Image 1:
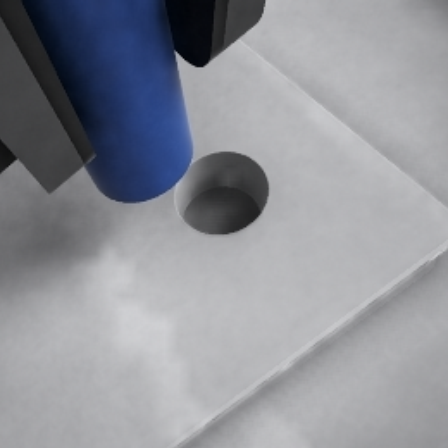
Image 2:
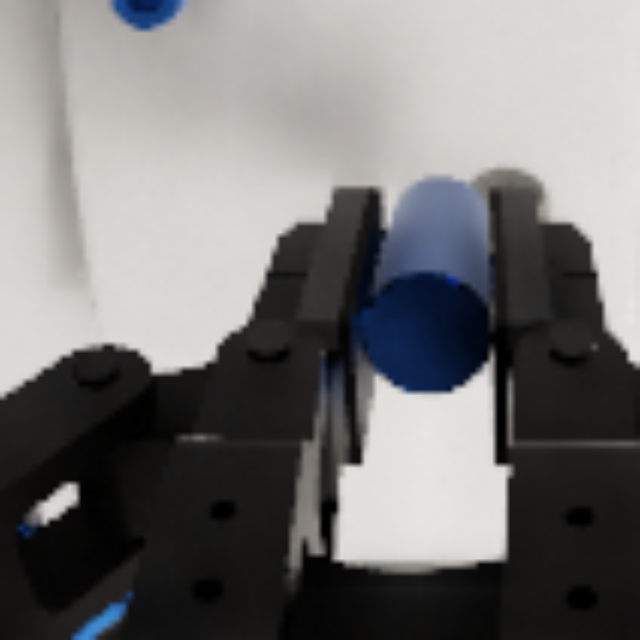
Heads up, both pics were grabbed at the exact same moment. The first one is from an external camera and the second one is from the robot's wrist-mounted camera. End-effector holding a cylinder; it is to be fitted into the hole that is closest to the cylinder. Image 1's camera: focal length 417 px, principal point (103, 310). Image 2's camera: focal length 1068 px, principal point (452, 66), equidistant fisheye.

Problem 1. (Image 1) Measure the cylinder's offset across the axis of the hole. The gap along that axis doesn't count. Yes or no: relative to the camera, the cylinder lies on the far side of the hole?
No
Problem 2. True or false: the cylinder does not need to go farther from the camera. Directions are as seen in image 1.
False
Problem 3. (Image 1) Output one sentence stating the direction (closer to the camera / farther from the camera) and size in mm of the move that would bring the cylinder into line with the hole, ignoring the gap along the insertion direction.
Move it 0.7 mm farther from the camera.
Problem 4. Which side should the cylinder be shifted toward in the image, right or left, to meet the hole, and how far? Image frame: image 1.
Right, 11.9 mm
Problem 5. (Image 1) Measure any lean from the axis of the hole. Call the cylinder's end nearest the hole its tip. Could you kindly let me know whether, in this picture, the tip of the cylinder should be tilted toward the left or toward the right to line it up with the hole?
The tip should be tilted toward the left.
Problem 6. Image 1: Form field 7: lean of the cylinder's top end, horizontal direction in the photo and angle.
Left, 3°
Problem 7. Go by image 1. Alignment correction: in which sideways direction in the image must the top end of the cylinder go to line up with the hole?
Right
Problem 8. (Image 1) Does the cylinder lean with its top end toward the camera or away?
away
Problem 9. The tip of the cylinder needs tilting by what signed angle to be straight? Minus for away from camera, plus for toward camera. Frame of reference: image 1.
-6°
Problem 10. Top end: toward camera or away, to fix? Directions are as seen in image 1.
toward
